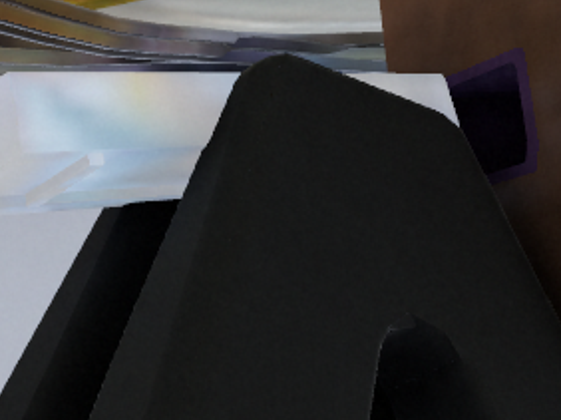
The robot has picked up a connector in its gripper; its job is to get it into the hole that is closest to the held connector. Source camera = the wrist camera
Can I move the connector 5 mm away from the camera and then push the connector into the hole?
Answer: Not yet. That move goes the wrong way. Swing the connector's tail end 13 degrees away from the camera, pivoting on its leading end. Turn it 9 degrees clockwise, as seen from its tail end. Move the connector 5 mm toward the camera. Then push it straight in.

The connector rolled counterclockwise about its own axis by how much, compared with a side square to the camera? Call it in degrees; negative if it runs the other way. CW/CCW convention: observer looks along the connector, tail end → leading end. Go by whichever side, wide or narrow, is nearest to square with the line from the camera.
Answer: 19

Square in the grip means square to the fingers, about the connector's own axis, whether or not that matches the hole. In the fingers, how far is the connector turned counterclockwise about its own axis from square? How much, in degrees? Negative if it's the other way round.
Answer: -1

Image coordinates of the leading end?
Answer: (420,130)

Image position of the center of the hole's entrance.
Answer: (480,125)

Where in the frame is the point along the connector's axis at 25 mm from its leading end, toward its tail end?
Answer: (85,142)

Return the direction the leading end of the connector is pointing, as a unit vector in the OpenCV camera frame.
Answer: [0.71, 0.11, 0.70]

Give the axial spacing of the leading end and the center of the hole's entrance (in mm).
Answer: 1 mm

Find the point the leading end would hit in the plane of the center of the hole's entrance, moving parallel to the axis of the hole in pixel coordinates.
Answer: (437,130)

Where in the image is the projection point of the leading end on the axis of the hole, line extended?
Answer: (462,125)
